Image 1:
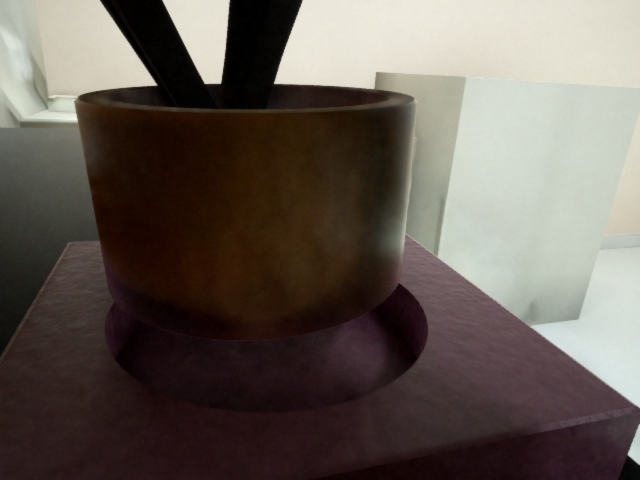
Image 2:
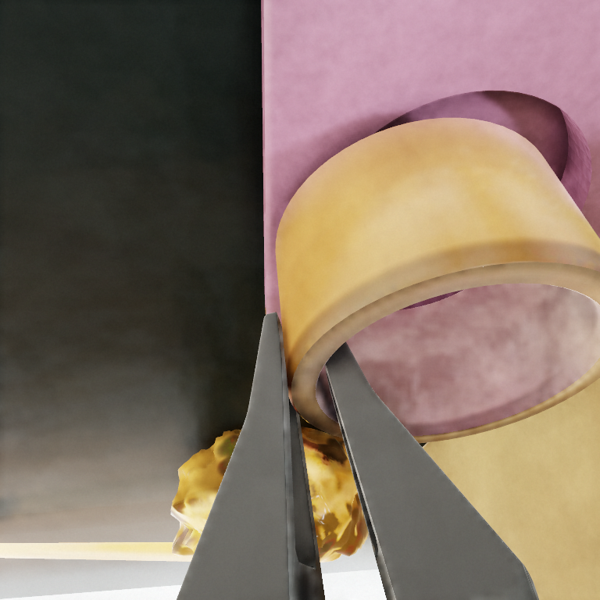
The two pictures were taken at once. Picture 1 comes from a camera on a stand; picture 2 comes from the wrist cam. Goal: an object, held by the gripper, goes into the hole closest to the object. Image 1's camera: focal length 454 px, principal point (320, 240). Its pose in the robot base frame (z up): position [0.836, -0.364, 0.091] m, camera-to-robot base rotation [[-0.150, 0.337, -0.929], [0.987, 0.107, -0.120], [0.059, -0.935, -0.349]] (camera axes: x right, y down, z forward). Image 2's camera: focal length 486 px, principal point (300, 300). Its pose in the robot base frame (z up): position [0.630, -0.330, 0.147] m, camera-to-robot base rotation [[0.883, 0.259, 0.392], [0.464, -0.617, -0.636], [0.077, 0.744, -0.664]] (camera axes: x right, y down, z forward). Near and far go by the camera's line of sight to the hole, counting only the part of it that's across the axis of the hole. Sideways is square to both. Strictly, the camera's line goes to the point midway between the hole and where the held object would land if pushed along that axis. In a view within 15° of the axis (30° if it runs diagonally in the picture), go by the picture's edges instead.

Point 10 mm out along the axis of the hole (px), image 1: (273, 271)

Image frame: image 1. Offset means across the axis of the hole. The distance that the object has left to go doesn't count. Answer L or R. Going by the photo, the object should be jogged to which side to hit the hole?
R

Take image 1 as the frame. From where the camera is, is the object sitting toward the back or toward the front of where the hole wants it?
back
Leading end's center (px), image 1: (260, 260)
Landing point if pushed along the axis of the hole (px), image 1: (260, 282)
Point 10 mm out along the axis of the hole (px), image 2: (459, 243)
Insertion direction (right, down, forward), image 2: [-0.08, -0.74, 0.66]
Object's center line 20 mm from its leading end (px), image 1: (257, 196)
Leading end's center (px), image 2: (410, 241)
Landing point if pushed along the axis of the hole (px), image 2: (405, 225)

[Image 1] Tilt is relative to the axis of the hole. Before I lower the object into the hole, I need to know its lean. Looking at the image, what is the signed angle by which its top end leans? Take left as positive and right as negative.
3°

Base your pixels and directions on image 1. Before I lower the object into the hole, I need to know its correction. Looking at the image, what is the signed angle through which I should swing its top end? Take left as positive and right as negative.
-3°
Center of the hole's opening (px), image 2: (449, 222)
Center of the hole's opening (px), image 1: (272, 304)

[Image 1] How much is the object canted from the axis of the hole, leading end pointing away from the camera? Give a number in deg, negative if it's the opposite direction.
2

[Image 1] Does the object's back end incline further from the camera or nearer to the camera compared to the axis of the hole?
Nearer

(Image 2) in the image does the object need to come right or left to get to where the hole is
right
